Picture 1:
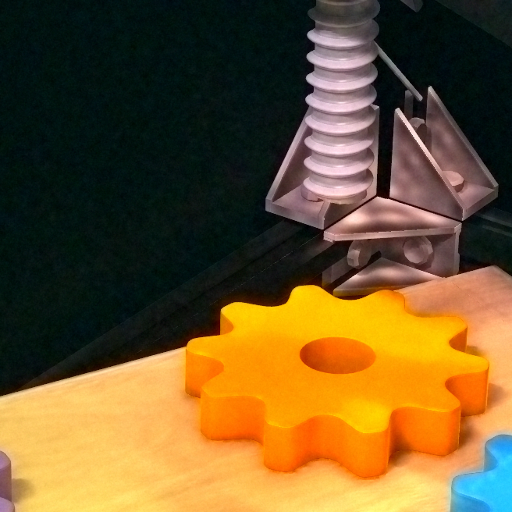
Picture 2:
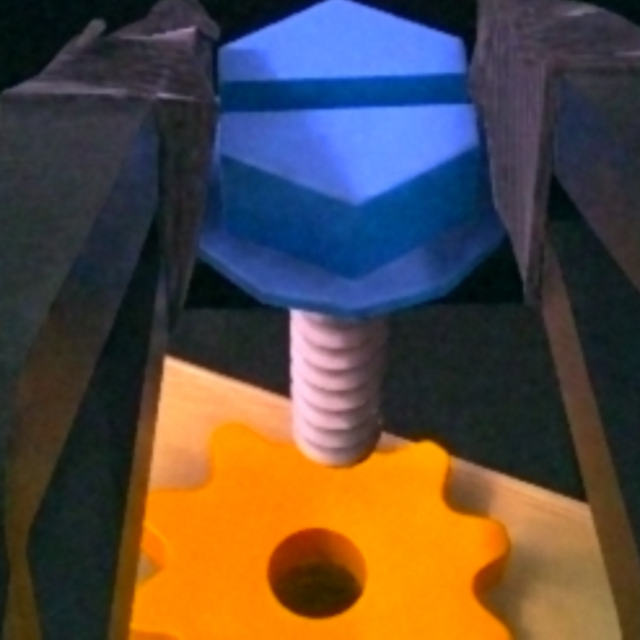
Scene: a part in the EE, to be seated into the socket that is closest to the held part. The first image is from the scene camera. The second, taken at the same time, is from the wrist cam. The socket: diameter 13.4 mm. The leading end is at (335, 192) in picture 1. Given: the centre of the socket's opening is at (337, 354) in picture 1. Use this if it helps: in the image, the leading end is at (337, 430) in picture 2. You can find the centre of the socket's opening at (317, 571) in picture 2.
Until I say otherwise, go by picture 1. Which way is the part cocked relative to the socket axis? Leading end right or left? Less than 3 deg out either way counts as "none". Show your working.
Leading end at (335, 192)
30 mm back along its center line: (340, 34)
If it were straight, that would be at (341, 33)
The difference has a component of 1.0 px left
At about 5.91 px/mm, that's 1.0 / 5.91 = 0.2 mm
Its rear end leans asin(0.2 / 30) = 0° that way
Answer: none
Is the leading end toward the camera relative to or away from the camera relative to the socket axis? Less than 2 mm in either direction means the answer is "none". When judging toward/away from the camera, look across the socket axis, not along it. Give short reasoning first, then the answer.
Picture 1: leading end at (335, 192), socket at (337, 354)
Picture 2: leading end at (337, 430), socket at (317, 571)
Let g be the gap along the axis, d the offset away from picture 1's camera, and s the offset to the right in picture 1
s ≈ -1.5 mm
In picture 1 it looks 28.3 mm out along the axis: 0.87 g + 0.49 d = 28.3
In picture 2 it looks 1.8 mm across the axis (right is positive): 0.8 d + 0.6 s = 1.8
Solving: g = 30.6 mm, d = 3.4 mm
Answer: Away
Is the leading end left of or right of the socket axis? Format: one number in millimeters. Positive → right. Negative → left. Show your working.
Leading end at (335, 192), socket at (337, 354)
Gap along the axis ≈ 30.5 mm
Pushed straight in, it lands at (329, 345)
Its miss has a component of 8.6 px left
Scale that way ≈ 5.6 px/mm
Offset = 8.6 / 5.6 = 1.5 mm
Answer: -1.5
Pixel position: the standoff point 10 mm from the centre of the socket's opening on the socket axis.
(339, 305)
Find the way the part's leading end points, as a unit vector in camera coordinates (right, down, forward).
[-0.04, 0.86, 0.51]
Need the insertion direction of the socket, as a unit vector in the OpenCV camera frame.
[-0.04, 0.87, 0.50]
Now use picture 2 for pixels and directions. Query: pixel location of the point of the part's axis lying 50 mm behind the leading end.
(344, 156)
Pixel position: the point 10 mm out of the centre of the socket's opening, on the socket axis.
(318, 535)
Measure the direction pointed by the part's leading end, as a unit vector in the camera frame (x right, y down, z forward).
[0.01, 0.64, 0.77]
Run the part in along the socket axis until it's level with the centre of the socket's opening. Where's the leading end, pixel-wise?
(331, 550)
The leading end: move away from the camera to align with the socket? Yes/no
No
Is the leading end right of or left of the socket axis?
Right
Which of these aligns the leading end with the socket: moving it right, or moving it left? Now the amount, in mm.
Left, 1.8 mm
